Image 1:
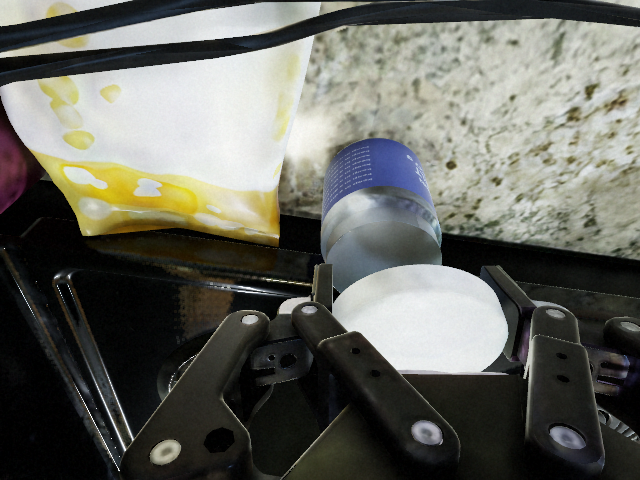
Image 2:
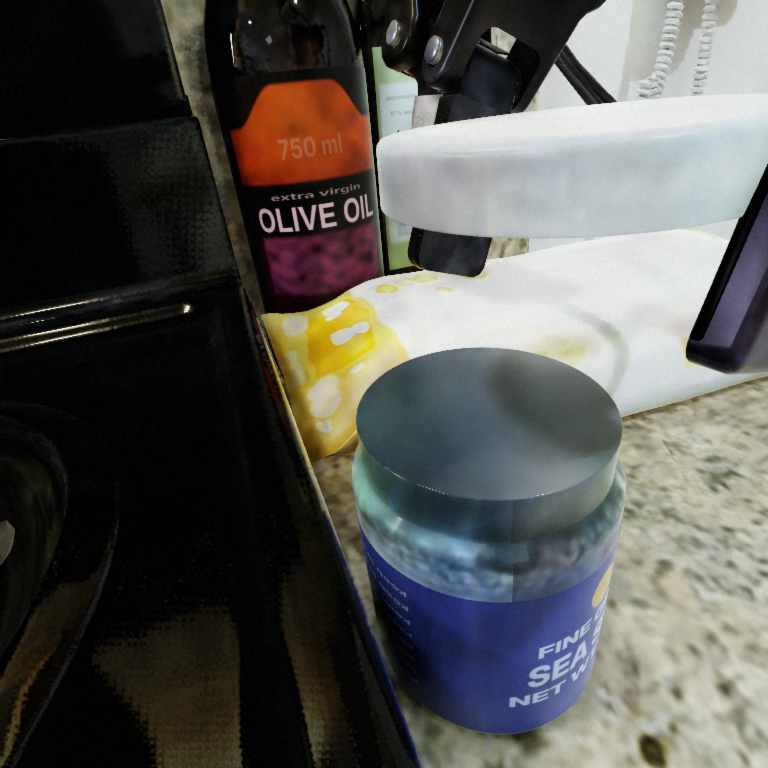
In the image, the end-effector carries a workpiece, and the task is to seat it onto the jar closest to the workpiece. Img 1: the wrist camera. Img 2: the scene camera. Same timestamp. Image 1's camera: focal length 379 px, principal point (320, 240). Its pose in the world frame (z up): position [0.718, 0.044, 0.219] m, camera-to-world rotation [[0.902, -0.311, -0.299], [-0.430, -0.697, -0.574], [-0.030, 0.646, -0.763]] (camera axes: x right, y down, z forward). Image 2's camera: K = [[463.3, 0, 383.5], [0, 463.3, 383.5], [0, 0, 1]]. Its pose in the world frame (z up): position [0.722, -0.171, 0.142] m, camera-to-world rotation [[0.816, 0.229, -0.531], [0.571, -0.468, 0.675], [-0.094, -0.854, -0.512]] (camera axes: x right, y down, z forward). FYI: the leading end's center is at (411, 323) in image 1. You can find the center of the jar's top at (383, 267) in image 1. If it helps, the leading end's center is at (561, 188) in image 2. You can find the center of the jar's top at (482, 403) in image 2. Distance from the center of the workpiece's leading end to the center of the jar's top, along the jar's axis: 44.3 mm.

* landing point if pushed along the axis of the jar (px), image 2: (542, 395)
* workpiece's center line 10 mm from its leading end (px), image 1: (415, 345)
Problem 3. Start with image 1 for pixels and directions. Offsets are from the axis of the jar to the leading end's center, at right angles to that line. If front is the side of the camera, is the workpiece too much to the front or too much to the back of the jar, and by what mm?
Too much to the front, 11.4 mm.
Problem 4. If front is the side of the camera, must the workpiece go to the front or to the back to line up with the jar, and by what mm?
To the back, 11.4 mm.
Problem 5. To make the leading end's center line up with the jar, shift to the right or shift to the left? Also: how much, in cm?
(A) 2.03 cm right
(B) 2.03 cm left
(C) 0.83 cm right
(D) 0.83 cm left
D
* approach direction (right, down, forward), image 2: [0.09, 0.85, 0.51]
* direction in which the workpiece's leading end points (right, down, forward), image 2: [0.11, 0.85, 0.52]
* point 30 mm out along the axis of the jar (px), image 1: (389, 315)
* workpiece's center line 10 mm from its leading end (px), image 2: (567, 125)
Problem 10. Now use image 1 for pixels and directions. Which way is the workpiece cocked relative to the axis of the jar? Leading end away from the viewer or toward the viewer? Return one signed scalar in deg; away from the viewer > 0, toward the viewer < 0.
-1.1
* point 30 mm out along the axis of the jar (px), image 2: (484, 275)
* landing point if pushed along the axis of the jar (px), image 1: (397, 248)
